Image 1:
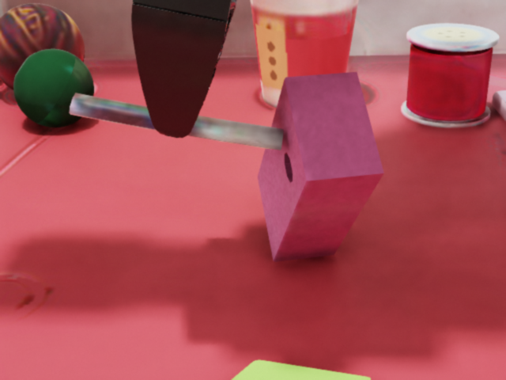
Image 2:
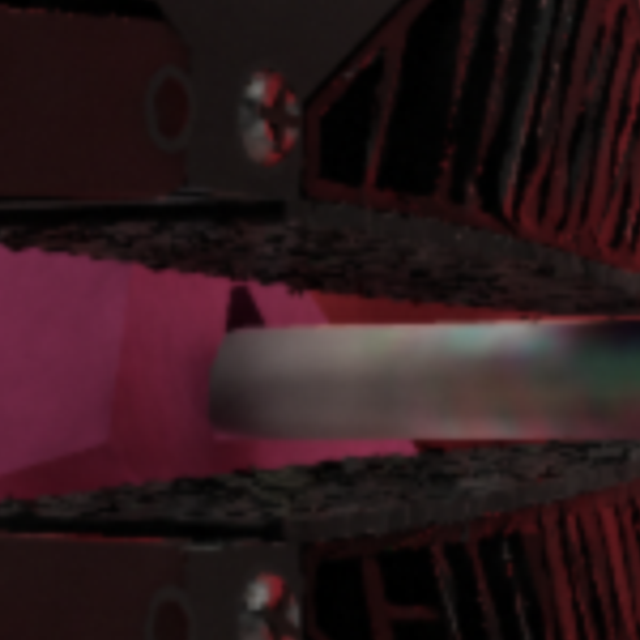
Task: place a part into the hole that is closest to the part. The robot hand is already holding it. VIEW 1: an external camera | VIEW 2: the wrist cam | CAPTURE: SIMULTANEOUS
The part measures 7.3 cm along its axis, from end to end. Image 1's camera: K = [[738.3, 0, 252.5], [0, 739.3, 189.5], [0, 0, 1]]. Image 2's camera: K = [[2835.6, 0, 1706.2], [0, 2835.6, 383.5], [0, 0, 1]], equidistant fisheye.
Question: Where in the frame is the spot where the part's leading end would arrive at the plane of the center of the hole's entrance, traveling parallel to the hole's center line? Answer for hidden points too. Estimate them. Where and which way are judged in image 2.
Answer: (211, 388)
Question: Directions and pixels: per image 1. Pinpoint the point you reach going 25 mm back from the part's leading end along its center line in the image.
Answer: (210, 127)
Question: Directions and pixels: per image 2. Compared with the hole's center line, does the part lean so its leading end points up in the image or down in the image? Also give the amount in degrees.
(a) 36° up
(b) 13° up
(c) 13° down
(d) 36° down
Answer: b
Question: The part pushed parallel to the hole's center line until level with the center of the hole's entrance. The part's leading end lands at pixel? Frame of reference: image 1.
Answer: (286, 139)
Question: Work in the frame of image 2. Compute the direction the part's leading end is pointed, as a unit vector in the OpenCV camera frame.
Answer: [-1.00, 0.00, 0.08]
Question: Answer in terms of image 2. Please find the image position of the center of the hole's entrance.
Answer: (250, 354)
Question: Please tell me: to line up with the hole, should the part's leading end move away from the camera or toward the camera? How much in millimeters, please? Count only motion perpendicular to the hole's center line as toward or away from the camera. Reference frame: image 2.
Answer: 9.6 mm away
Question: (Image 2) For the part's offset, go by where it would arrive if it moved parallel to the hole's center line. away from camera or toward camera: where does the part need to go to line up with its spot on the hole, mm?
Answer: away from camera, 9.6 mm
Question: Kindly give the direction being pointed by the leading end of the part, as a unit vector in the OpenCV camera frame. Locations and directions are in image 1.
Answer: [0.99, 0.17, 0.02]
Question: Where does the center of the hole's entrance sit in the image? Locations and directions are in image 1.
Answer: (288, 167)
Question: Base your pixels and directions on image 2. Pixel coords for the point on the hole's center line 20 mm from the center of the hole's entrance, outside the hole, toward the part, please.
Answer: (469, 289)
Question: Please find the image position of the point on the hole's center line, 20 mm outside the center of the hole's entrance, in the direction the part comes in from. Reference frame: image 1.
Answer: (231, 173)
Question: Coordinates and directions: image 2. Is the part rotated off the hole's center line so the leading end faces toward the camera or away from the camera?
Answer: away
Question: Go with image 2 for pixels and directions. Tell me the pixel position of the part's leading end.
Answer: (227, 383)
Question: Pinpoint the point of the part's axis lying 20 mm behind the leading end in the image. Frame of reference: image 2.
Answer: (444, 384)
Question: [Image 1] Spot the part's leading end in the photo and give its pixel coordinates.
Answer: (282, 139)
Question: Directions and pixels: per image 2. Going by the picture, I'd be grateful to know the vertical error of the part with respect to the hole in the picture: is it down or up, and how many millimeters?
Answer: Down, 1.7 mm
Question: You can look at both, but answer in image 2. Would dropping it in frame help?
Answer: No
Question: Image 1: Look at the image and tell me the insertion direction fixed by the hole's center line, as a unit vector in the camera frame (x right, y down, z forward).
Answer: [0.98, -0.10, 0.18]
